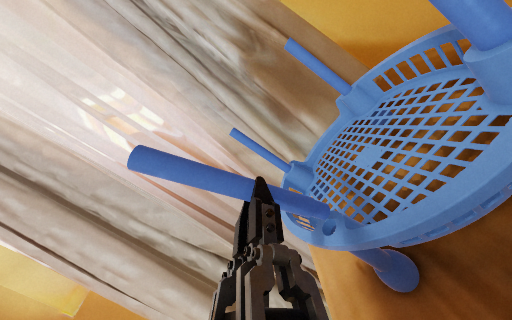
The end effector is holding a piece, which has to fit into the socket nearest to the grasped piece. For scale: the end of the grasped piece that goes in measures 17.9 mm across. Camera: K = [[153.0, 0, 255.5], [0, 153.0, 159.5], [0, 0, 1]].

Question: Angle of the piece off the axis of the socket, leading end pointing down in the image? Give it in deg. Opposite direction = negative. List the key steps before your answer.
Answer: Leading end at (324, 211)
50 mm back along its center line: (284, 200)
If it were straight, that would be at (287, 187)
The difference has a component of 12.2 px down in the image
At about 0.98 px/mm, that's 12.2 / 0.98 = 12.4 mm
Its rear end leans asin(12.4 / 50) = 14° that way, so its leading end points up in the image
Answer: -14
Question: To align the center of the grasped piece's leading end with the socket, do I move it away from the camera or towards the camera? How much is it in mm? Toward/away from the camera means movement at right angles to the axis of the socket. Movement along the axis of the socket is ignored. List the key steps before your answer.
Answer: Leading end at (324, 211), socket at (328, 227)
Gap along the axis ≈ 11.9 mm
Pushed straight in, it lands at (332, 216)
Its miss has a component of 1.7 px away from the camera
Scale that way ≈ 0.69 px/mm
Offset = 1.7 / 0.69 = 2.5 mm
Answer: Towards, 2.5 mm
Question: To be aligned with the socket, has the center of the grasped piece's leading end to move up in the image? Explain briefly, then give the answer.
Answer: Leading end at (324, 211), socket at (328, 227)
Gap along the axis ≈ 11.9 mm
Pushed straight in, it lands at (332, 216)
Its miss has a component of 10.7 px up in the image
Scale that way ≈ 0.92 px/mm
Offset = 10.7 / 0.92 = 11.6 mm
Answer: No
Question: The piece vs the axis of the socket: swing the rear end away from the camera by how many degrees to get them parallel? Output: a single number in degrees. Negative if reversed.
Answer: +7
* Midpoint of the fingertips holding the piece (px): (255, 183)
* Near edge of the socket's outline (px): (334, 231)
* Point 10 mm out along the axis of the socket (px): (321, 222)
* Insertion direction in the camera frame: [0.83, 0.55, 0.12]
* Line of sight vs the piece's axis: 48 degrees
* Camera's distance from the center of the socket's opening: 19.6 cm
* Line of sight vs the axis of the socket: 50 degrees
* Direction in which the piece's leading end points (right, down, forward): [0.91, 0.32, 0.26]
